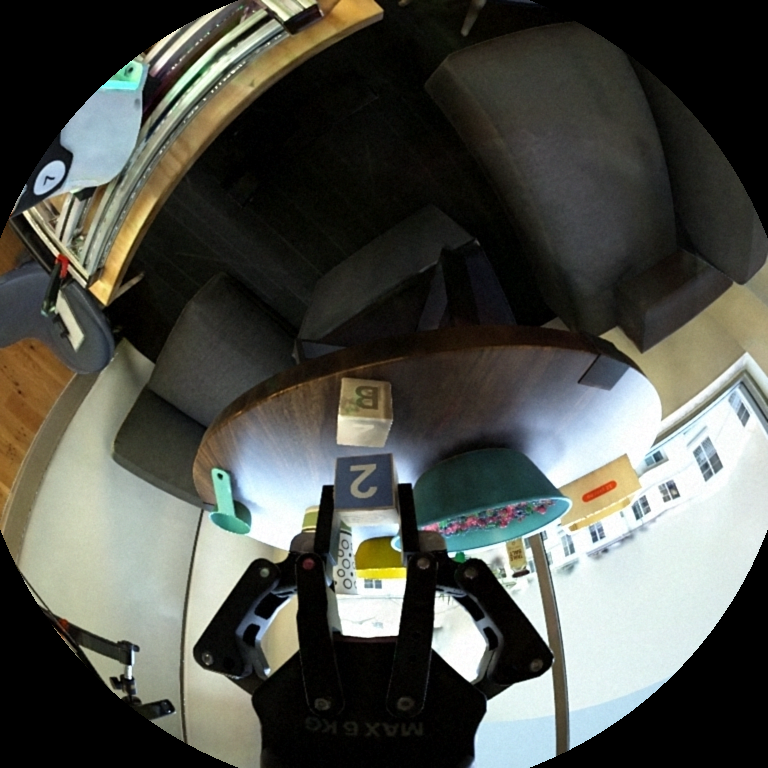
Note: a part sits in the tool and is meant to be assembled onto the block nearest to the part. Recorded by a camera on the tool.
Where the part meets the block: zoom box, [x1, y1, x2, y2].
[300, 380, 460, 540]
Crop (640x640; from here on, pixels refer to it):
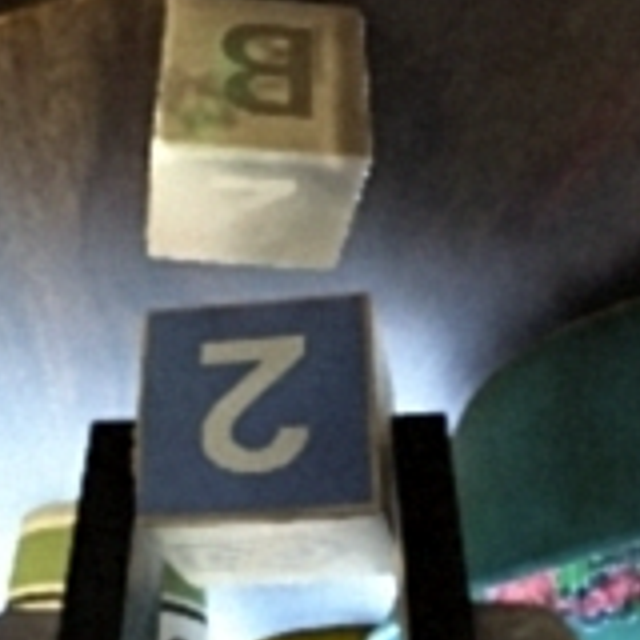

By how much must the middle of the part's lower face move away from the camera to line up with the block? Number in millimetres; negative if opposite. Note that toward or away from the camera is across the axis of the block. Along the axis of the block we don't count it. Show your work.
Leading end at [275, 349], block at [251, 213]
Gap along the axis ≈ 20.1 mm
Pushed straight on, it lands at [274, 227]
Its miss has a component of 14.3 px away from the camera
Scale that way ≈ 3.85 px/mm
Offset = 14.3 / 3.85 = 3.7 mm
So: -3.7

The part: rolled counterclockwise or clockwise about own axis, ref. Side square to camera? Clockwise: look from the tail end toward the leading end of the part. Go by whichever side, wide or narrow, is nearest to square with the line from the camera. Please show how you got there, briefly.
Across its leading end, its midline runs from [170, 357] to [384, 339]
Square to the camera, that would run from [166, 348] to [384, 348]
So it's rolled about 10° counterclockwise
So: counterclockwise

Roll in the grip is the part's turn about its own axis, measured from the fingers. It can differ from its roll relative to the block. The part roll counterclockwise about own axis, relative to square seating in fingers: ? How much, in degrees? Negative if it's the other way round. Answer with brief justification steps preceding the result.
Across its leading end, its midline runs from [170, 357] to [384, 339]
Square in the fingers, that would run from [167, 352] to [384, 345]
So it's rolled about 6° counterclockwise
So: +6

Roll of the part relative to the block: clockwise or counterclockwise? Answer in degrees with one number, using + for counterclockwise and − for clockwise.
+18

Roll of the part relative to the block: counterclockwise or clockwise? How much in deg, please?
counterclockwise, 18 degrees

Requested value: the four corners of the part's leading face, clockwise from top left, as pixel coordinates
[140, 306], [371, 286], [394, 384], [196, 400]

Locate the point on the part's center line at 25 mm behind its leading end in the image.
[277, 523]

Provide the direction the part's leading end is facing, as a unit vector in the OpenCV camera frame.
[-0.03, -0.72, 0.69]
